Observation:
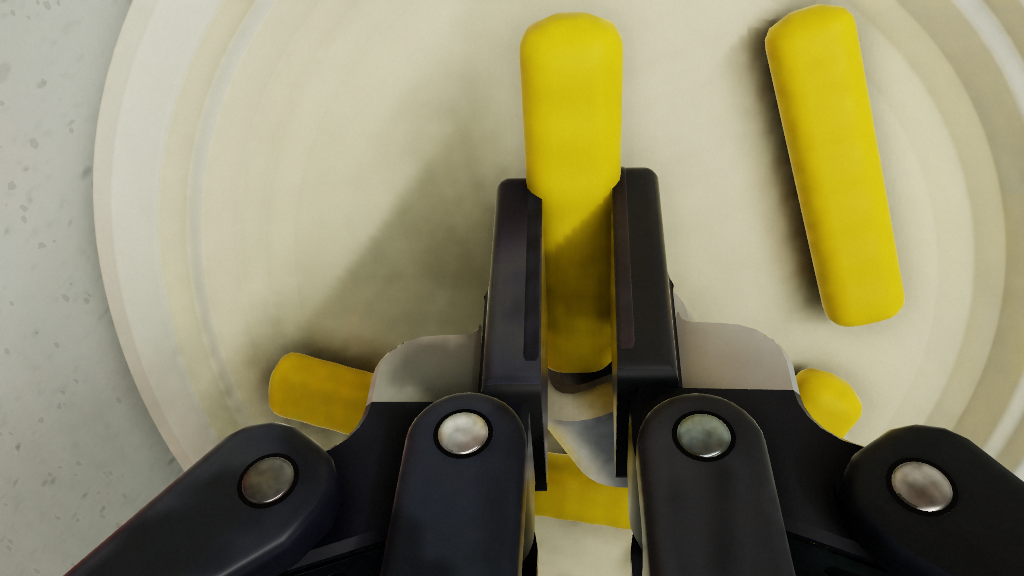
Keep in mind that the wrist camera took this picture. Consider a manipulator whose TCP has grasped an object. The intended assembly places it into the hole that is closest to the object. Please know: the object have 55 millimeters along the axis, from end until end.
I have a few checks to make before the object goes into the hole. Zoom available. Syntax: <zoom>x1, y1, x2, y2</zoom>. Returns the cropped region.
<zoom>370, 150, 750, 530</zoom>
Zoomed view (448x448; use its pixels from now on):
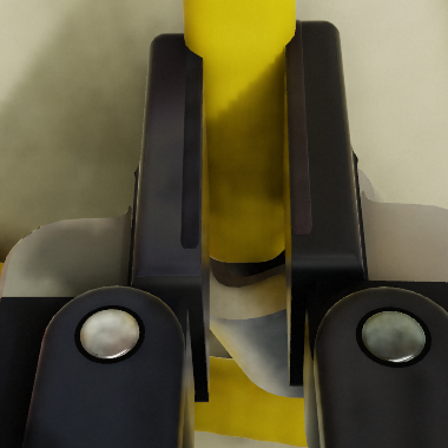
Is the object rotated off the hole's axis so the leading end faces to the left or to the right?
left
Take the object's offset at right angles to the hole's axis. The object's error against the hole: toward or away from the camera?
Toward
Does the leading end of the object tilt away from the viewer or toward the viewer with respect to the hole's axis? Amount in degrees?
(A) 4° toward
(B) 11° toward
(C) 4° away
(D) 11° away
D
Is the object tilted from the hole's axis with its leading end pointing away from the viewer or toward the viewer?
away
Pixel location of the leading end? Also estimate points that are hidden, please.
[243, 249]
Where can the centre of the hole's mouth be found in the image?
[274, 234]
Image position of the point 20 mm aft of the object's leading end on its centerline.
[241, 127]
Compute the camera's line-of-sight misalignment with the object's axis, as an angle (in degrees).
48
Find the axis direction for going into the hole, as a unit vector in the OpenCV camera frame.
[0.51, 0.71, 0.49]
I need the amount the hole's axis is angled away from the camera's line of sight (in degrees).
54
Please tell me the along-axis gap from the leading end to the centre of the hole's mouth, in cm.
0.17
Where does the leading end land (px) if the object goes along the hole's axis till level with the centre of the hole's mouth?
[249, 258]
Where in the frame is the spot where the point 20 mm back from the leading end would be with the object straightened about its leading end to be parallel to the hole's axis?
[167, 143]
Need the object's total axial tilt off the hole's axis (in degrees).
27
